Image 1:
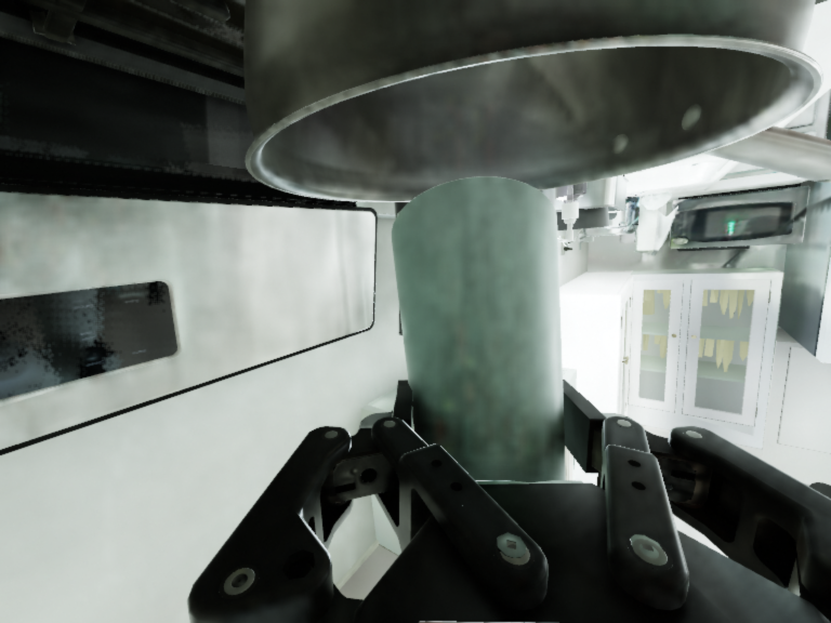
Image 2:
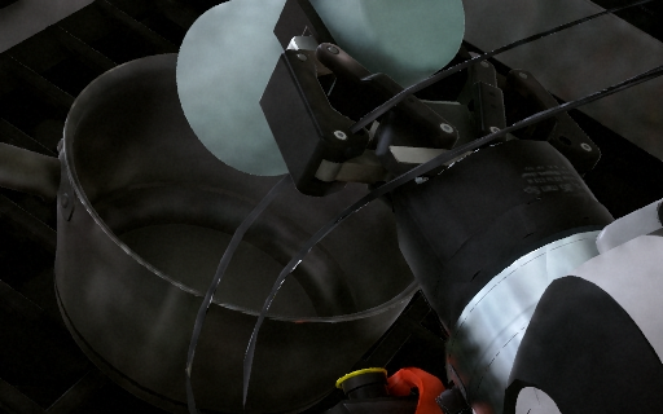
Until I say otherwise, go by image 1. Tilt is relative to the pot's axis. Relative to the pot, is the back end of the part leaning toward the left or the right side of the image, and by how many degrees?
Toward the right side, 2 degrees

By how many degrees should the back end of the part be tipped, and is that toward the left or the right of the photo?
2°, toward the left.

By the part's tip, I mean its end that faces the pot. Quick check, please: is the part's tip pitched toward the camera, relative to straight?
No

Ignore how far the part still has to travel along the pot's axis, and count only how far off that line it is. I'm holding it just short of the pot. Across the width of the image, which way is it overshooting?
To the left.

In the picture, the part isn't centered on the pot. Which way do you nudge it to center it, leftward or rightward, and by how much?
Rightward, 7.8 mm

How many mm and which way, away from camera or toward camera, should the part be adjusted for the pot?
31.1 mm toward the camera.
